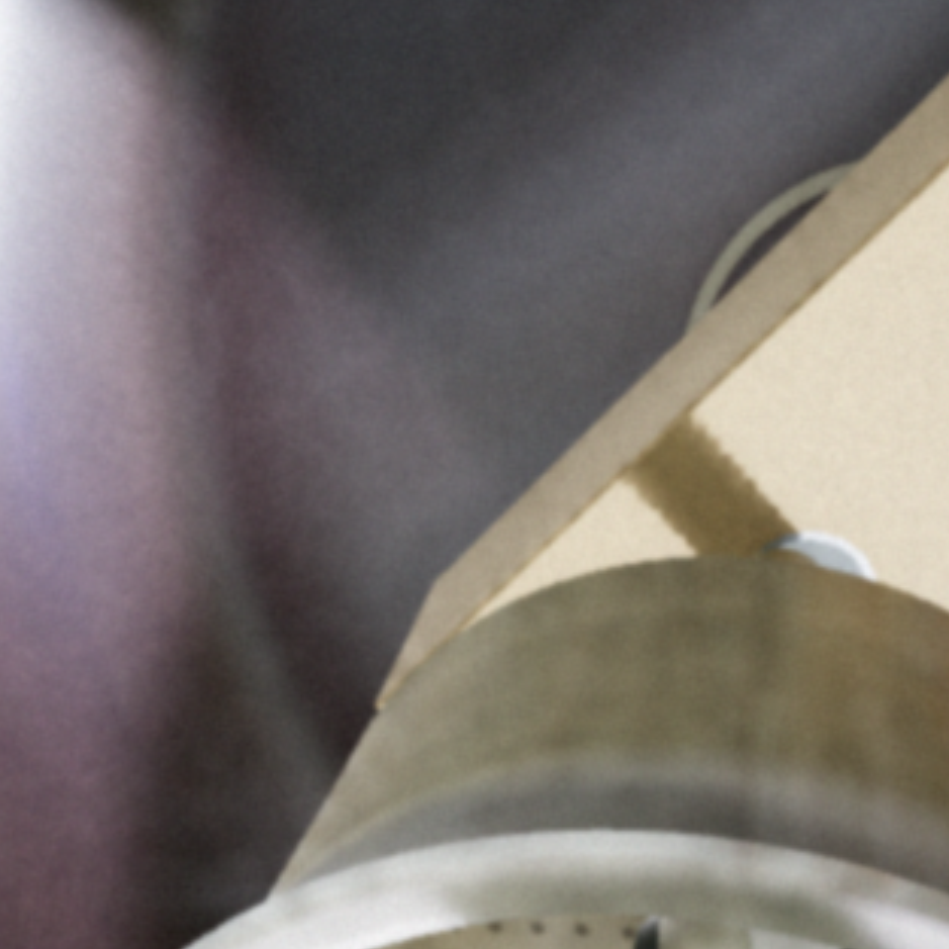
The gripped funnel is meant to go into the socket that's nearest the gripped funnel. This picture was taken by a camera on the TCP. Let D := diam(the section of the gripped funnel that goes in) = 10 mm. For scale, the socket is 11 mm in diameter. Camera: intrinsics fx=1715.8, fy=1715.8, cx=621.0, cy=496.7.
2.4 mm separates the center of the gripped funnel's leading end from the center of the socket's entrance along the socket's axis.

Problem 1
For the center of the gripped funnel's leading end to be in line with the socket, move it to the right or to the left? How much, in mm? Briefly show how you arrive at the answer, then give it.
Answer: Leading end at (782, 594), socket at (812, 585)
Gap along the axis ≈ 2.4 mm
Pushed straight in, it lands at (784, 580)
Its miss has a component of 27.8 px to the left
Scale that way ≈ 9.99 px/mm
Offset = 27.8 / 9.99 = 2.8 mm
=> 2.8 mm right

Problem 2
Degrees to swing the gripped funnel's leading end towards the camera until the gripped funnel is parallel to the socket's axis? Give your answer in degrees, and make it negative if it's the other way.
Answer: +10

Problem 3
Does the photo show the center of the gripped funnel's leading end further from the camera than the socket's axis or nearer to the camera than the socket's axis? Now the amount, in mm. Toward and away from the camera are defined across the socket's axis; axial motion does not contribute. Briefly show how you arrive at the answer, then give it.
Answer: Leading end at (782, 594), socket at (812, 585)
Gap along the axis ≈ 2.4 mm
Pushed straight in, it lands at (784, 580)
Its miss has a component of 0.6 px nearer to the camera
Scale that way ≈ 8.16 px/mm
Offset = 0.6 / 8.16 = 0.1 mm
=> 0.1 mm nearer

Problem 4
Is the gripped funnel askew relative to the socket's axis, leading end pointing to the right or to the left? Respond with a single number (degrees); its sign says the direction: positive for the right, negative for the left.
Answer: -2
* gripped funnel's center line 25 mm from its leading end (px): (765, 718)
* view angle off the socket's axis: 35°
